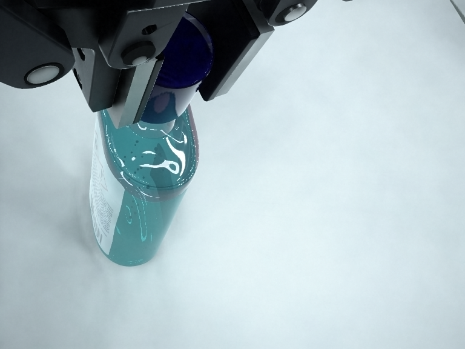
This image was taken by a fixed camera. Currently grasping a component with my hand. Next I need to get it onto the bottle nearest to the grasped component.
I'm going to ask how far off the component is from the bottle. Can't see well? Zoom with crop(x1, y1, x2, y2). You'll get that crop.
crop(30, 0, 250, 220)
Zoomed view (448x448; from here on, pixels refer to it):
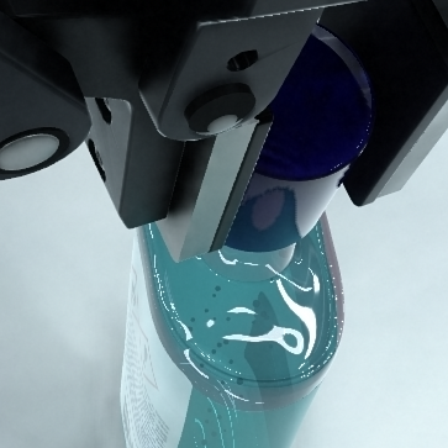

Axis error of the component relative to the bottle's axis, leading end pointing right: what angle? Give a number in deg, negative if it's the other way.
-4

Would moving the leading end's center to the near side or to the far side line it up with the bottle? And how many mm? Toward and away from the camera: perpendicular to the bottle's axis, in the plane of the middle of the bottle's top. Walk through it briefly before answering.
Leading end at (251, 182), bottle at (246, 240)
Gap along the axis ≈ 12.4 mm
Pushed straight on, it lands at (241, 228)
Its miss has a component of 10.5 px to the far side
Scale that way ≈ 5.3 px/mm
Offset = 10.5 / 5.3 = 2.0 mm
=> 2.0 mm to the near side

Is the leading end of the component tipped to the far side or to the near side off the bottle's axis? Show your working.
If it were straight, the component would be seen about 37° from end-on
It's seen about 26° from end-on
Its top leans 37 - 26 = 11° to the near side, so its leading end points to the far side
=> far side
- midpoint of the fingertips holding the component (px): (255, 172)
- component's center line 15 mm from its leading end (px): (270, 136)
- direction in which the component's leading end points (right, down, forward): [-0.31, 0.26, 0.92]
